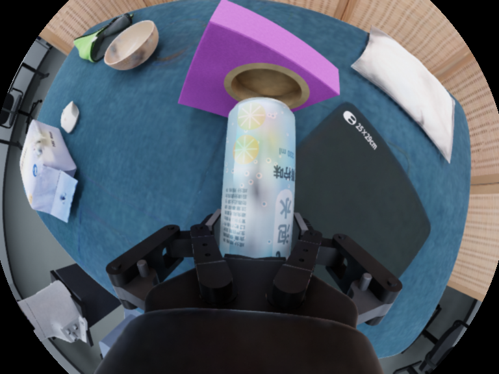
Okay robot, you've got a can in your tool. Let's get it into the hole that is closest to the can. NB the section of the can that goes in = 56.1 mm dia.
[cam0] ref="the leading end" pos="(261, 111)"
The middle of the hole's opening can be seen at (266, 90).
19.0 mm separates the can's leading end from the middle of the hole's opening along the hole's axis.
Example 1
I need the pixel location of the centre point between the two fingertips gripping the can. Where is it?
(257, 222)
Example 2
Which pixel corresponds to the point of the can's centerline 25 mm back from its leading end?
(260, 138)
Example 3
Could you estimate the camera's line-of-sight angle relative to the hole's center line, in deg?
57°
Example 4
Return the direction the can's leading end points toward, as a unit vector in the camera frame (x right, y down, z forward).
[0.06, -1.00, 0.06]
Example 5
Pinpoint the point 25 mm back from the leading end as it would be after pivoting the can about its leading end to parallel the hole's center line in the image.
(257, 138)
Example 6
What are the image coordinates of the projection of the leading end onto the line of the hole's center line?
(263, 109)
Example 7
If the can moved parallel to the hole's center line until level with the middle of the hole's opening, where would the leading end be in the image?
(264, 93)
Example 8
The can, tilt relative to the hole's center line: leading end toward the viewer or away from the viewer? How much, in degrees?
Away, 2°
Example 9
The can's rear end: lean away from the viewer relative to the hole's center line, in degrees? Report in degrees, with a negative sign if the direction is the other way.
-2
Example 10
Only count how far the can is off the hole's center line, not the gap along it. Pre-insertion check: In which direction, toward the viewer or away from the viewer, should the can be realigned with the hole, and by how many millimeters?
Toward the viewer, 5 mm
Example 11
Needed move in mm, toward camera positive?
5 mm
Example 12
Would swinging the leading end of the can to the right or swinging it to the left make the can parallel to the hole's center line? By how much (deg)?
Right, 6°
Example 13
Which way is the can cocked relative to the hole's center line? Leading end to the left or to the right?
Left
